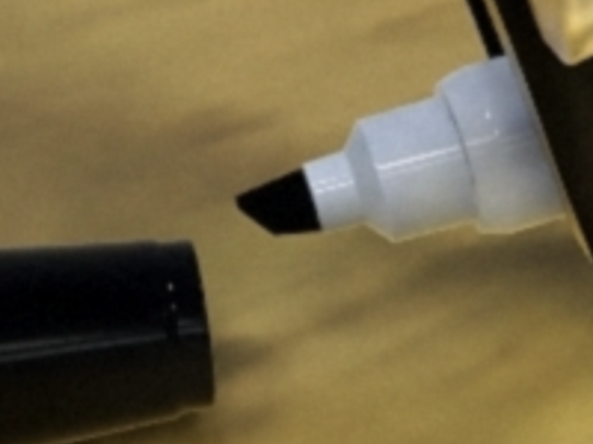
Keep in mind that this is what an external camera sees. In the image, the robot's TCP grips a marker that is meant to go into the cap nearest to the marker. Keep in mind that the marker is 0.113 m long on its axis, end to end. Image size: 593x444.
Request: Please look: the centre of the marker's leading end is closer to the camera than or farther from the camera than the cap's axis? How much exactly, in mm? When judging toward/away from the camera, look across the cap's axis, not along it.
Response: Unclear from this view: somewhere between 7.0 mm closer and 10.0 mm farther. A closer look or another angle would help.
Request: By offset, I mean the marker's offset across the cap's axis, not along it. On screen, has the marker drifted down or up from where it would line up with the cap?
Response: Up
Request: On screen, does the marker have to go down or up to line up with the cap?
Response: Down
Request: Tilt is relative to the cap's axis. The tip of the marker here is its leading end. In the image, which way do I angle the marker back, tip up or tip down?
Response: Tip up
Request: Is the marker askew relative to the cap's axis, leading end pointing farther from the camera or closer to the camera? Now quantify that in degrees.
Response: 7° farther
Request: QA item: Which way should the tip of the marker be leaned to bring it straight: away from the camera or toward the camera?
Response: The tip should be leaned 7° toward the camera.
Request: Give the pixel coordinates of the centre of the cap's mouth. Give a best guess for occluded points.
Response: [203, 322]
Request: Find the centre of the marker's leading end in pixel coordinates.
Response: [239, 213]
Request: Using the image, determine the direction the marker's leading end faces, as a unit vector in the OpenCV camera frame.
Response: [-0.93, 0.29, -0.24]
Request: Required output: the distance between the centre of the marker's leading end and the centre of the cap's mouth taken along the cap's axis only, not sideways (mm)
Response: 4.7
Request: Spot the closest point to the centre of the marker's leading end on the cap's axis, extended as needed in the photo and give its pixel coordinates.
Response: [258, 314]
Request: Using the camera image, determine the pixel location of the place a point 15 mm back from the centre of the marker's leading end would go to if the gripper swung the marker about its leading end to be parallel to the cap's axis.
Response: [399, 194]
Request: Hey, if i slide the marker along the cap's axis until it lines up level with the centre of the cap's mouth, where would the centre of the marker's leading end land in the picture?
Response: [185, 219]
